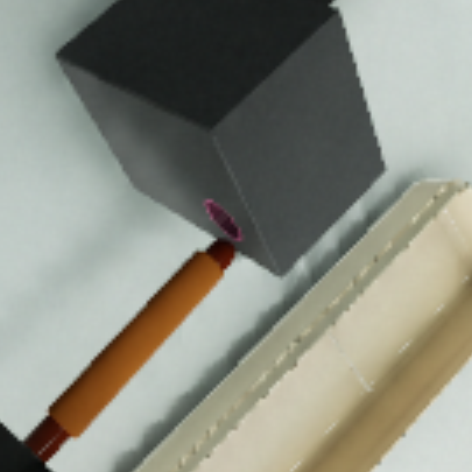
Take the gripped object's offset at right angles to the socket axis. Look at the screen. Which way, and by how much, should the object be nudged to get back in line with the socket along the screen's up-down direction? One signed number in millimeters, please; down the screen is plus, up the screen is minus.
-5.1 mm
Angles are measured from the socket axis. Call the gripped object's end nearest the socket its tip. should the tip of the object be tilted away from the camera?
no
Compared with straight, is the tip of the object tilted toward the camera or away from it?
The tip is tilted 8.1° away from the camera.
